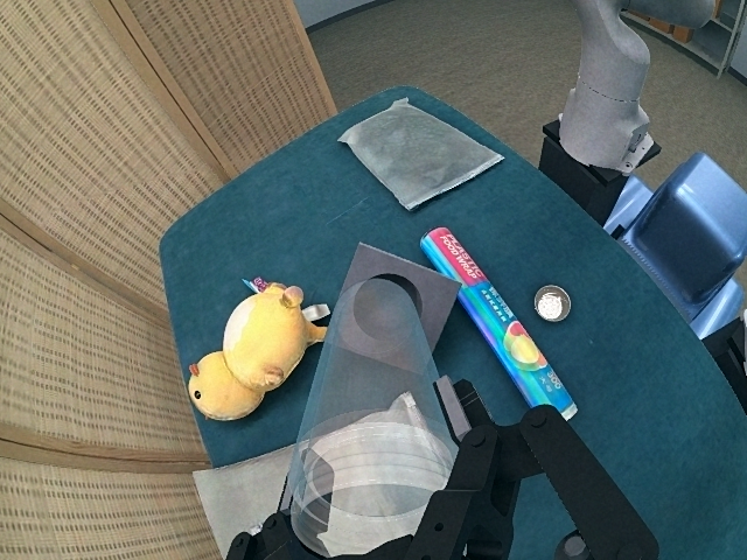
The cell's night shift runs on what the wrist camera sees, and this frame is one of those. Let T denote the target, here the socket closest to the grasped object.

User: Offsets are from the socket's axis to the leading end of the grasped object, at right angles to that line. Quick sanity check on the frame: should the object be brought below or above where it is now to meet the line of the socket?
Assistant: Below
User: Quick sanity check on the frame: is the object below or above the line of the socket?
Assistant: Above
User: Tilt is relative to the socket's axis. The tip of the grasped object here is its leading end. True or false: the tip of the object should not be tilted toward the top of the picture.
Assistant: True
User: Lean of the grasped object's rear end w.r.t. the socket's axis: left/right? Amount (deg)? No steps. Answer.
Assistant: 0.4° left
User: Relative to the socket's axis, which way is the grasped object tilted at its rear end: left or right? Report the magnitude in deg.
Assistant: 0.4° left
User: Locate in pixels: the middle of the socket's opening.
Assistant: (387, 308)
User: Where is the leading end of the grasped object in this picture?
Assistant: (374, 317)
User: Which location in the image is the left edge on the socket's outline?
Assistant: (353, 308)
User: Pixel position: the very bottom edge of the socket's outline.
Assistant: (387, 341)
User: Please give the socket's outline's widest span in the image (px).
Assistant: 69
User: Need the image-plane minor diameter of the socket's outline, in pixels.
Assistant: 67
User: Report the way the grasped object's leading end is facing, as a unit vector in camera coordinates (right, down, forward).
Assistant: [-0.01, -0.27, 0.96]
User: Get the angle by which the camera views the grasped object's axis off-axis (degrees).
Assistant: 22.1
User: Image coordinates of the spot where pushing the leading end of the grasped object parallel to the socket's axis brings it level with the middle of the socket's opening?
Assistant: (373, 300)
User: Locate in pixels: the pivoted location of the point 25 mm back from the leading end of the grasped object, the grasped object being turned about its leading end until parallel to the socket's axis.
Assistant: (375, 325)
